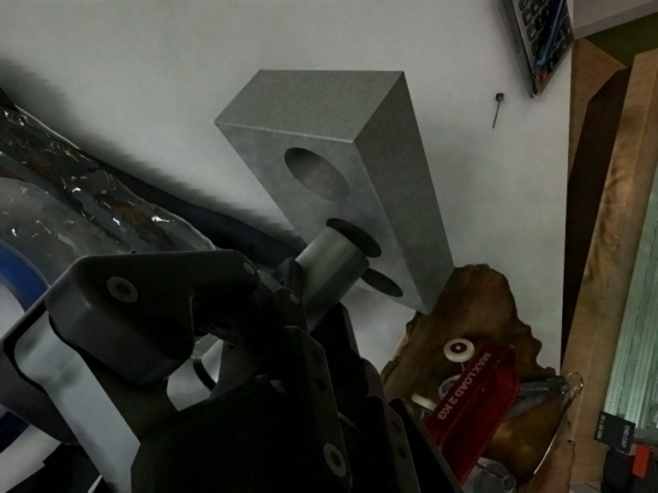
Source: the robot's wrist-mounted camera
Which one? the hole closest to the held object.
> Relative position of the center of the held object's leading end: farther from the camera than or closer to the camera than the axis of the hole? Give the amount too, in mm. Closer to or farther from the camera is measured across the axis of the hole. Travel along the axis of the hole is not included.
1.5 mm farther
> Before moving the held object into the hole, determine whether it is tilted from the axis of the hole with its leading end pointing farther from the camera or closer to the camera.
closer
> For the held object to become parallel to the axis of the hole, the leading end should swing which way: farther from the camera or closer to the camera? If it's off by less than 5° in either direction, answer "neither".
farther
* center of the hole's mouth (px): (353, 238)
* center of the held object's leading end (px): (348, 246)
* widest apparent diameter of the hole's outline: 64 px
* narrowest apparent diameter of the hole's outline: 23 px
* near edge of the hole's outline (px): (360, 228)
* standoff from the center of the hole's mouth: 3.8 mm
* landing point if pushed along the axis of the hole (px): (352, 239)
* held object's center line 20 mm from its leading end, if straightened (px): (325, 281)
